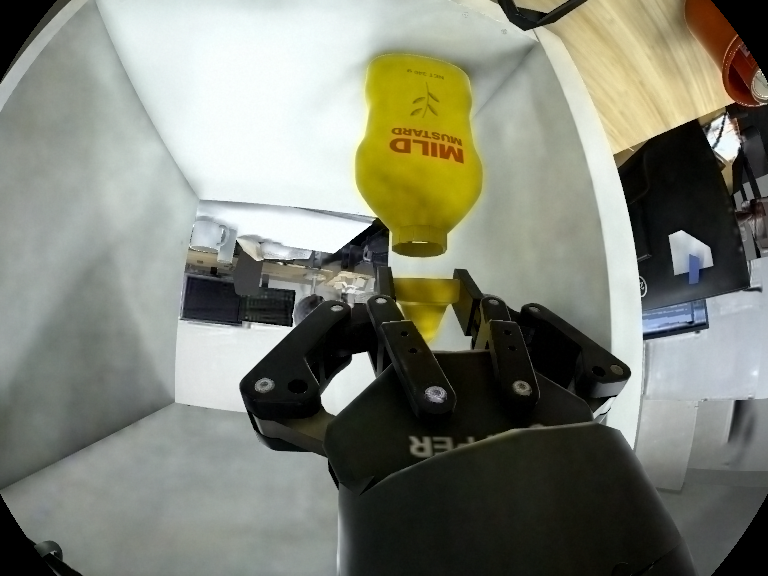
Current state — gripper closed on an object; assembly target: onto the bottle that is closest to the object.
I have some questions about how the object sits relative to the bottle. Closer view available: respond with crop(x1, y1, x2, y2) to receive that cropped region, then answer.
crop(310, 180, 480, 350)
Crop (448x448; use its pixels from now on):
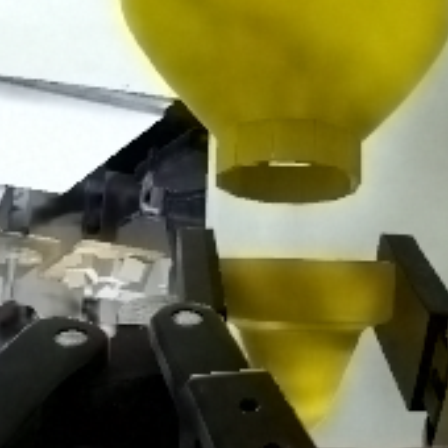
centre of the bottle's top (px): (287, 184)
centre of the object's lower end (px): (301, 260)
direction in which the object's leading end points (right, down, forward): [0.03, -1.00, -0.01]
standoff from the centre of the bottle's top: 19 mm
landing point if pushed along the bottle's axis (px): (302, 174)
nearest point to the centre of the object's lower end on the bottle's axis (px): (285, 267)

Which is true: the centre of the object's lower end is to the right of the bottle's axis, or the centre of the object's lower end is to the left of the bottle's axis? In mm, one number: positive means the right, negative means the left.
3

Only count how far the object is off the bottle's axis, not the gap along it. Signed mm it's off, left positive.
-3 mm

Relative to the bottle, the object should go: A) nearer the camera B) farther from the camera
B

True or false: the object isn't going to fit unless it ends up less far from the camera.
False

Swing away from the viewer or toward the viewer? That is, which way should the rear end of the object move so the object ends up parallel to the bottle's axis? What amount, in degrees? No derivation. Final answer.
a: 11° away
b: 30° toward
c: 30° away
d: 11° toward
d

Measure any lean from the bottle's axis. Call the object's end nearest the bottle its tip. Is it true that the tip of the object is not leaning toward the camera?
No
